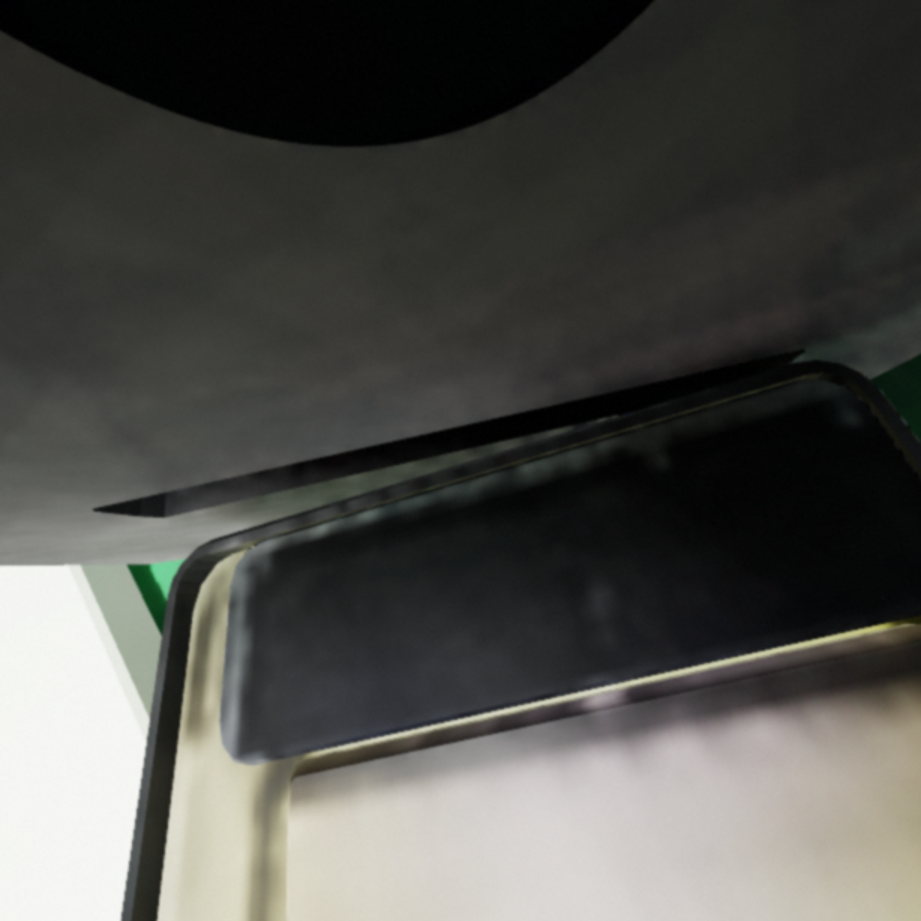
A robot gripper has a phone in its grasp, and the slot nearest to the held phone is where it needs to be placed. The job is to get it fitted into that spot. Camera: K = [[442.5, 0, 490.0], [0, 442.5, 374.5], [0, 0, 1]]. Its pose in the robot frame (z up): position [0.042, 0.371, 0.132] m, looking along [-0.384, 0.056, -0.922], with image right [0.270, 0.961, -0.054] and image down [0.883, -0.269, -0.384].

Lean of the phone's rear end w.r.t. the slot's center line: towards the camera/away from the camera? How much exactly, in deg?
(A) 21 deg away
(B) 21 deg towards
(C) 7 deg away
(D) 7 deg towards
D
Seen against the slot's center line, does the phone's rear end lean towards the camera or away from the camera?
Towards
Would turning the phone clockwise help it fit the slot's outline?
Yes.
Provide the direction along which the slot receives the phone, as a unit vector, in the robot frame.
[-1.00, 0.06, 0.00]
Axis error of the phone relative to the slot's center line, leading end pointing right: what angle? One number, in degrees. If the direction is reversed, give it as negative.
0
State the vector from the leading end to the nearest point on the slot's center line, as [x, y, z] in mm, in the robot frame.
[-0.1, -1.8, 0.0]
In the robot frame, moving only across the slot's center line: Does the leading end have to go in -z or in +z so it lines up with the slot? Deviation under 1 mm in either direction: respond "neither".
neither
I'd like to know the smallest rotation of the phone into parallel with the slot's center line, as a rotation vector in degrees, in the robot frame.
[0, 7, 0]
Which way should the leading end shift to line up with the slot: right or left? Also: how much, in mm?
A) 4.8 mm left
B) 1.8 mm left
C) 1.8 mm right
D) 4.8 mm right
B
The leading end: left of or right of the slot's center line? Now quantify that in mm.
Right, 1.8 mm
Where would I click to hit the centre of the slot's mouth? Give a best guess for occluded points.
(463,438)
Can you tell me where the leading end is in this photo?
(485,466)
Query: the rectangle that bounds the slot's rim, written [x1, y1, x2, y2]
[85, 347, 810, 518]
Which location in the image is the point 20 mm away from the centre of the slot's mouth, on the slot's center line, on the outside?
(501,628)
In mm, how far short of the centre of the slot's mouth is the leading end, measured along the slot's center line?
3.8 mm
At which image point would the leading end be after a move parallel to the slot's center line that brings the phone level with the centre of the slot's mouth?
(478,435)
